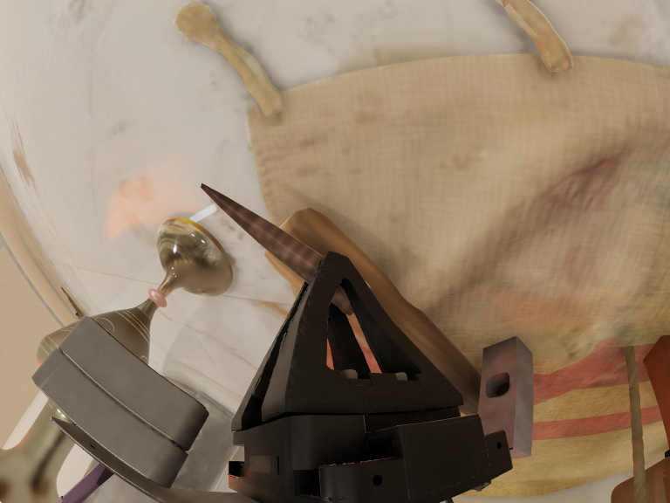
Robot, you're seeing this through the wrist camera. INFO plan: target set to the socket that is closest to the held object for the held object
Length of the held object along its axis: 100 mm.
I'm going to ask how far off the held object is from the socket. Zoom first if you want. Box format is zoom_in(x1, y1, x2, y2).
zoom_in(260, 153, 610, 503)
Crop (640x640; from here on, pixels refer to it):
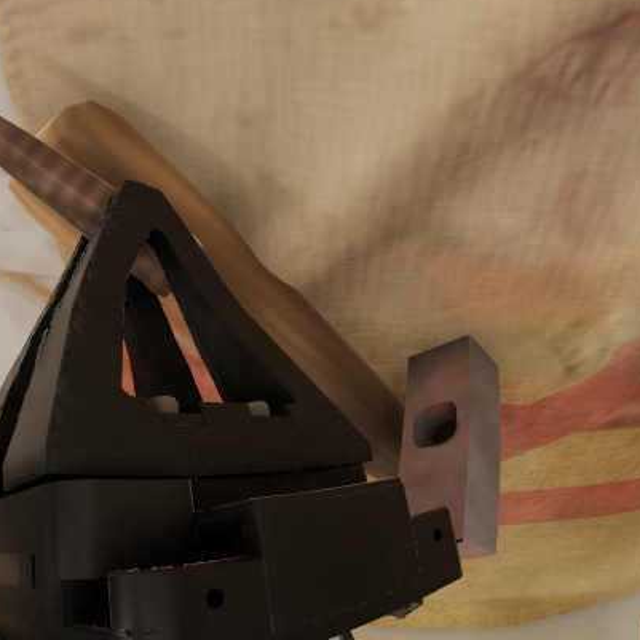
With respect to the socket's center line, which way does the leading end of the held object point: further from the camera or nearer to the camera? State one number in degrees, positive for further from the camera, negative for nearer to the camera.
-10
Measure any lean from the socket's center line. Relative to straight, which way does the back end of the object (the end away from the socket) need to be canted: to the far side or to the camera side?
Camera side
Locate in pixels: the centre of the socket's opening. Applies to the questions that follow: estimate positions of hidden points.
(434, 424)
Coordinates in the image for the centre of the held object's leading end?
(182, 271)
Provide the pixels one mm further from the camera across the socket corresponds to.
1.9
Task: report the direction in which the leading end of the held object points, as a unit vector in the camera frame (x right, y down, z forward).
[0.81, 0.58, 0.02]
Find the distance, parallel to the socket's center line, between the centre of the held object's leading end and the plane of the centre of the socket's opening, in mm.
118.8 mm
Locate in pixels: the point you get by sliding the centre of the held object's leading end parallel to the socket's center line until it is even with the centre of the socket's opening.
(417, 448)
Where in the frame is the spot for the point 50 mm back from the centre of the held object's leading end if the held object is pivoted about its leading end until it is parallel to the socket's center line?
(33, 152)
